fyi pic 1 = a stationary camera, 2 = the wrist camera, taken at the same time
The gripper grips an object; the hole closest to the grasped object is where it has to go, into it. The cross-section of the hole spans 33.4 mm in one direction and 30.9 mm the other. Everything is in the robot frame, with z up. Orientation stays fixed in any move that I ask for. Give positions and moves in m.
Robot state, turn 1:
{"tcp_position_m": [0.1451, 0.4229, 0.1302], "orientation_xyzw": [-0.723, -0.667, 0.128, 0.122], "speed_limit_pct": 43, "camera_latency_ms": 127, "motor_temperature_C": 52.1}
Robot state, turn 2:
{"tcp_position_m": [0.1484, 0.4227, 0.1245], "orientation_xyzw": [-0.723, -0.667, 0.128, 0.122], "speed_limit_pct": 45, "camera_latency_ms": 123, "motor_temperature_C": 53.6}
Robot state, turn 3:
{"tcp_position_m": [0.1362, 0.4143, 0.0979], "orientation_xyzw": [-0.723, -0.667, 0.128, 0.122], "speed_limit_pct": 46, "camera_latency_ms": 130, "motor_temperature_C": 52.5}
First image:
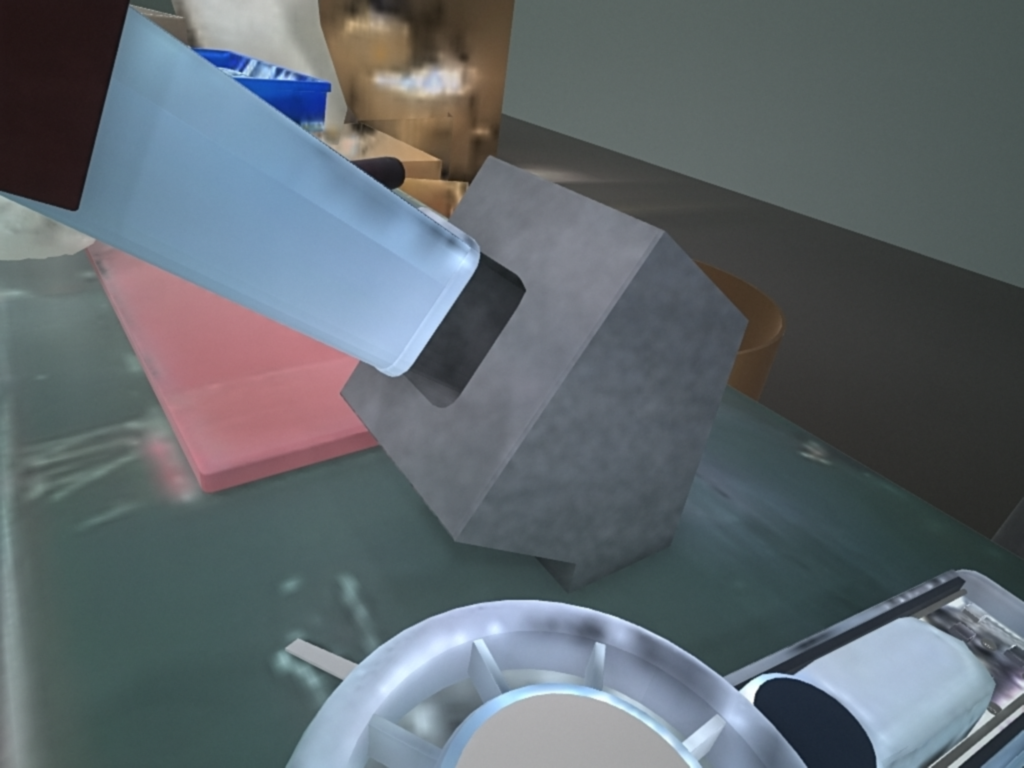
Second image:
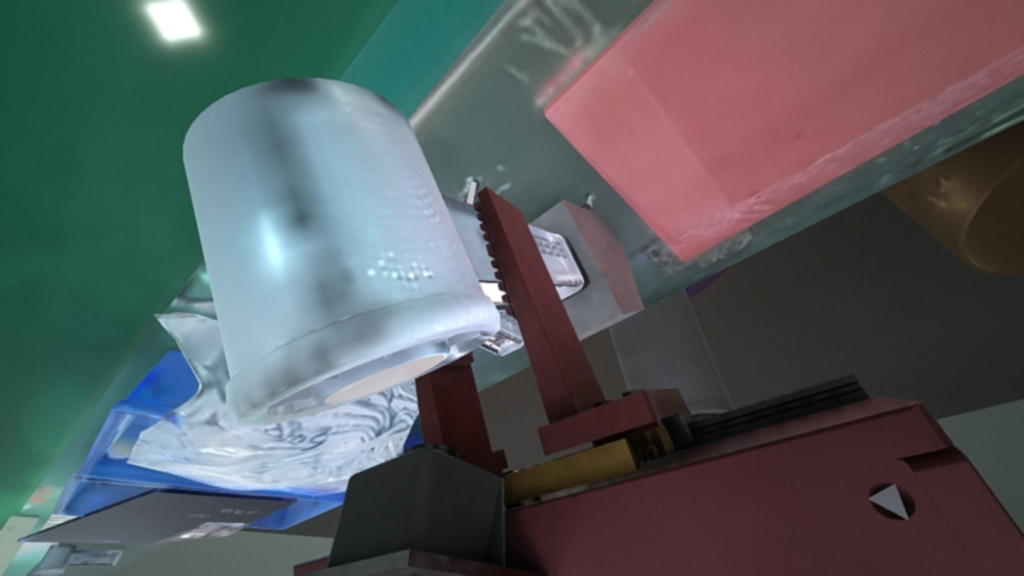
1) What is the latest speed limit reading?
46%
